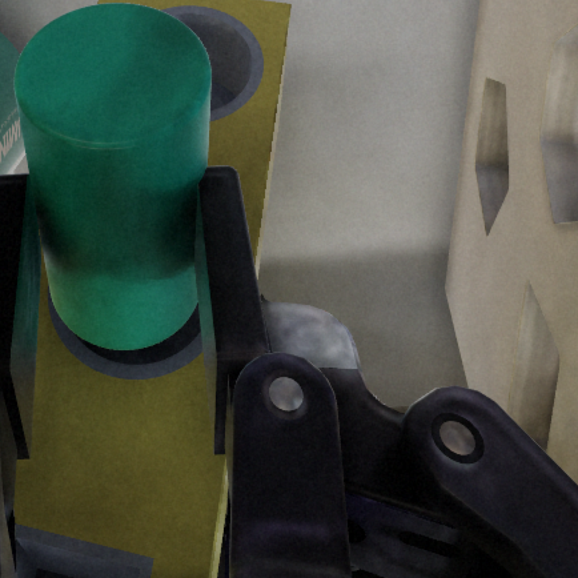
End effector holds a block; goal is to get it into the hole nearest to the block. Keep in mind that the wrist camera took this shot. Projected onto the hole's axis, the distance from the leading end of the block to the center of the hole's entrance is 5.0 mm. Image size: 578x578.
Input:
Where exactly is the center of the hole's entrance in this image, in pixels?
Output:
(137, 286)

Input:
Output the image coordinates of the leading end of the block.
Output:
(126, 278)

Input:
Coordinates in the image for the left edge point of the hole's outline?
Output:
(61, 298)

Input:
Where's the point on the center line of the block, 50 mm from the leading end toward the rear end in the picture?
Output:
(113, 109)

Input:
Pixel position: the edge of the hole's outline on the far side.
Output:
(126, 217)

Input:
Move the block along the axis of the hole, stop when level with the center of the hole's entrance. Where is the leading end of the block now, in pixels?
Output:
(127, 289)

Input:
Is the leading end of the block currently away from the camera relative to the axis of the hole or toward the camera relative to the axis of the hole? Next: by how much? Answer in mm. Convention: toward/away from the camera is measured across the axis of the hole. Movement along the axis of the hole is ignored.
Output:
Toward, 0.3 mm

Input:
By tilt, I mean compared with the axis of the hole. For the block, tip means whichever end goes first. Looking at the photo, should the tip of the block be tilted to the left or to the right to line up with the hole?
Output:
To the right.

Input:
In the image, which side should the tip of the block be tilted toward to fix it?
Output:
Right

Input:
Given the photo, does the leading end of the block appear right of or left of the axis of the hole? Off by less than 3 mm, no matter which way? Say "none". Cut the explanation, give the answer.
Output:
none

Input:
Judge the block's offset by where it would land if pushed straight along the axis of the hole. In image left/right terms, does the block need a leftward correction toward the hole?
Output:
No

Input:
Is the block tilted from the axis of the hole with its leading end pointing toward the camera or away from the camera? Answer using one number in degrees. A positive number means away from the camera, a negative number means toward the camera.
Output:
-5

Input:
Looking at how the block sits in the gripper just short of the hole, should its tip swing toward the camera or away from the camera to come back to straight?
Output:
Its tip should swing 5° away from the camera.
